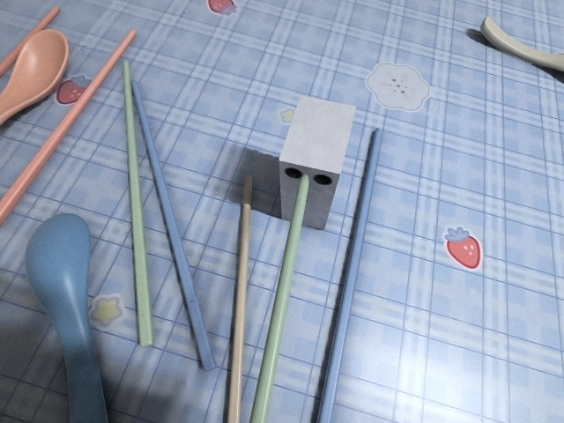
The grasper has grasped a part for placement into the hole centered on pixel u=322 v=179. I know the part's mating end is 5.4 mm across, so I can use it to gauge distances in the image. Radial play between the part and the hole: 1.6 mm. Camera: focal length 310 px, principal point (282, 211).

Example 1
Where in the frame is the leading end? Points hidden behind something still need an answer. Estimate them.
(305, 174)
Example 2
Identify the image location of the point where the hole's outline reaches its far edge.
(321, 183)
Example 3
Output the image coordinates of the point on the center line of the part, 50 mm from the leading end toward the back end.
(287, 269)
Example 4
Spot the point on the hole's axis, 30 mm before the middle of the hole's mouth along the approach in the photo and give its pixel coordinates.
(309, 232)
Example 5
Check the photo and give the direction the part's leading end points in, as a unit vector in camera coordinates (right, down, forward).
[0.19, -0.89, 0.42]
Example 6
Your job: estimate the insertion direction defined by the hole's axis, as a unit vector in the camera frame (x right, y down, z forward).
[0.27, -0.88, 0.40]
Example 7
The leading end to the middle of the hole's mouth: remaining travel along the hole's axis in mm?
1.5 mm
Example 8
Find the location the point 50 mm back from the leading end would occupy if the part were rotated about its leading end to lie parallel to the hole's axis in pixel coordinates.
(278, 268)
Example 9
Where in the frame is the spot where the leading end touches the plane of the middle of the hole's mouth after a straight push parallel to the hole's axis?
(306, 171)
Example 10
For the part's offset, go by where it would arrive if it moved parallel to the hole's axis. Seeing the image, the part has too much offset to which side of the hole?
The left
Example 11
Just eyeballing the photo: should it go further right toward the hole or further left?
It should go further right.
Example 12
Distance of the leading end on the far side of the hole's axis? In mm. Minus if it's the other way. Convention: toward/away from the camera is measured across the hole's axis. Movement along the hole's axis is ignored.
-3.5
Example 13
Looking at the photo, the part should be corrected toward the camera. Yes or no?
No
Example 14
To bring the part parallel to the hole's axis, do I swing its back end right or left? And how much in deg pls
Left, 4 degrees
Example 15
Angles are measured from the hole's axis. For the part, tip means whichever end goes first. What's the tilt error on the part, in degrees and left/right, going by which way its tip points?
4° left
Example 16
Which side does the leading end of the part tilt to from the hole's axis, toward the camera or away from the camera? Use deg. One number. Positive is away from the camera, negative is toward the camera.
1
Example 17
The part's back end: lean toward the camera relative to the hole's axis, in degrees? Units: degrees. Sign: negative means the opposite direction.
1
